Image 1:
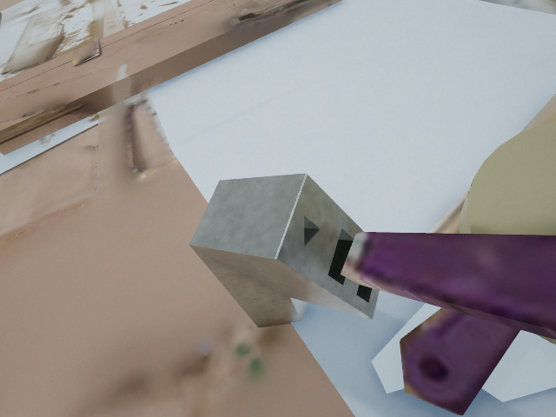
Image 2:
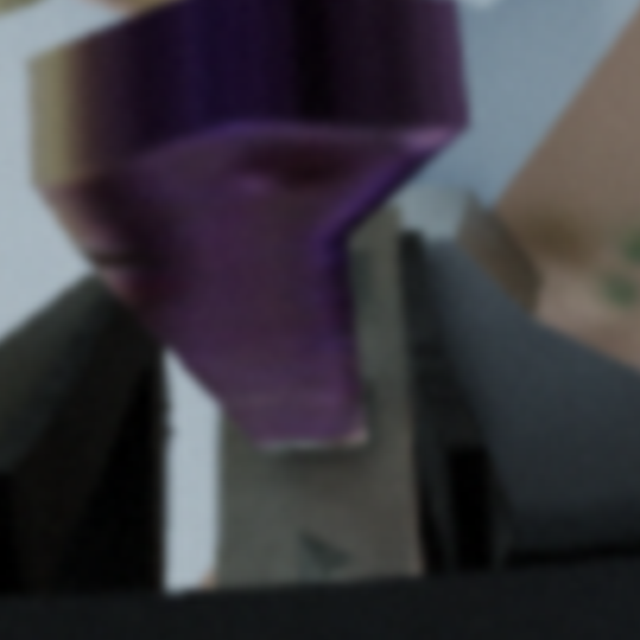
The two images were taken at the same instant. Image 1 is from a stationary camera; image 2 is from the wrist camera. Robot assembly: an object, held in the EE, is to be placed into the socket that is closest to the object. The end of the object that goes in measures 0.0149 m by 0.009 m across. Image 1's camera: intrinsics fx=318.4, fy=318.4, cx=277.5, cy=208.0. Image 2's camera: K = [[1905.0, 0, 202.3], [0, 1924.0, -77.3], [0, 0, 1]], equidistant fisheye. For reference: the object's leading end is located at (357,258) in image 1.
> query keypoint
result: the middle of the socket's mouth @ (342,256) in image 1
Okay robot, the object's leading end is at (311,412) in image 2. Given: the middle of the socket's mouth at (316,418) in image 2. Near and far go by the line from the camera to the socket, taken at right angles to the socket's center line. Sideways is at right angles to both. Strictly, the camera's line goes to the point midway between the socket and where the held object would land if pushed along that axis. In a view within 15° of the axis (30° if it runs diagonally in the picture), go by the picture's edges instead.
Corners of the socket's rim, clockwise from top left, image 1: (341,228), (355,240), (343,285), (327,274)
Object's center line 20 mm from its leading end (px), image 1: (417,267)
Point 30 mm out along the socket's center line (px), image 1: (443,270)
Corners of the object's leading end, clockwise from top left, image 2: (256,383), (361,374), (366,442), (260,451)
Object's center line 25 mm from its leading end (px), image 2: (295,377)
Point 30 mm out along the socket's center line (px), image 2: (275,327)
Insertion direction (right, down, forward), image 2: [0.21, 0.58, 0.79]
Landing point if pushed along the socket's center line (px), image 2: (318,429)
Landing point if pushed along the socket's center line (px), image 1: (340,255)
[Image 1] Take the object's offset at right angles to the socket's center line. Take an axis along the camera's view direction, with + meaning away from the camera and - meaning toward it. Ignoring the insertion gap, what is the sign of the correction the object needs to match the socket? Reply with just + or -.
+
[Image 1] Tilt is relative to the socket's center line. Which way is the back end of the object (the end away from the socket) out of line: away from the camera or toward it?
Toward it
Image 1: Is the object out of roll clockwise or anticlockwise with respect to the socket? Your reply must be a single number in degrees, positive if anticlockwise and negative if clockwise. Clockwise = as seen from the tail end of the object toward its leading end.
2
